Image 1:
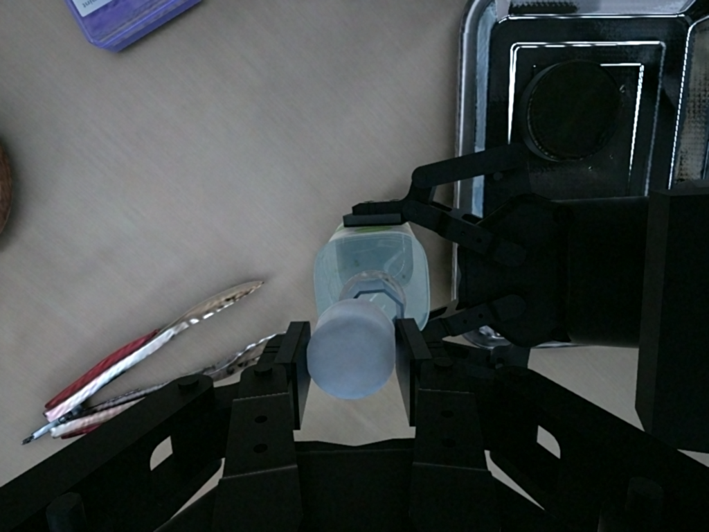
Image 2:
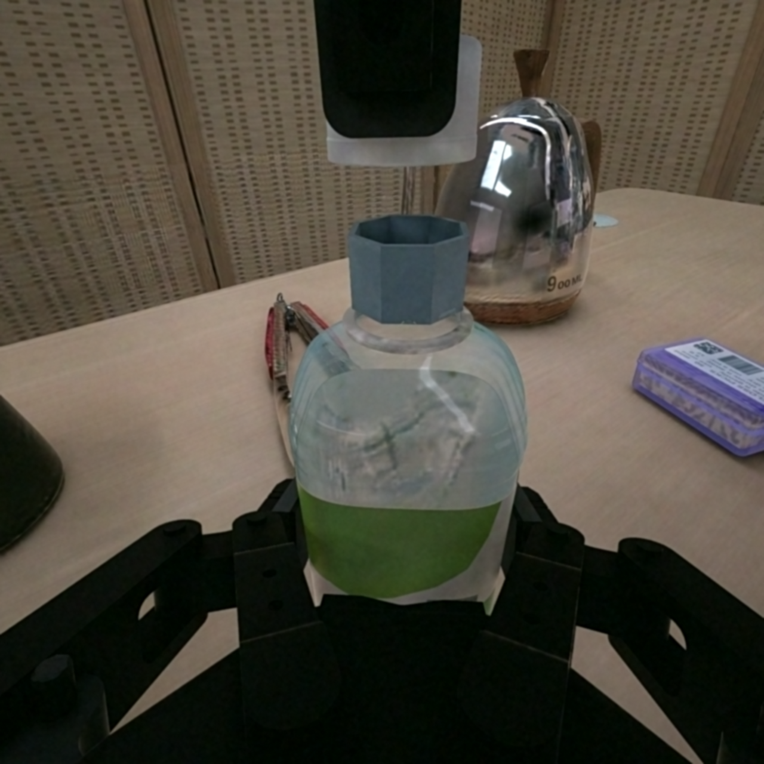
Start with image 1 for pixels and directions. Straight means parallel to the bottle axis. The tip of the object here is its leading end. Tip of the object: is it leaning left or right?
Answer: Right.

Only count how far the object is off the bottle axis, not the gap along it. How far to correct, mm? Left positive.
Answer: -9.2 mm

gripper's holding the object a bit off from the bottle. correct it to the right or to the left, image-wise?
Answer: to the right

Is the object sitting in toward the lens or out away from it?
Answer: out

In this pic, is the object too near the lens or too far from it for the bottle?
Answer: Too far
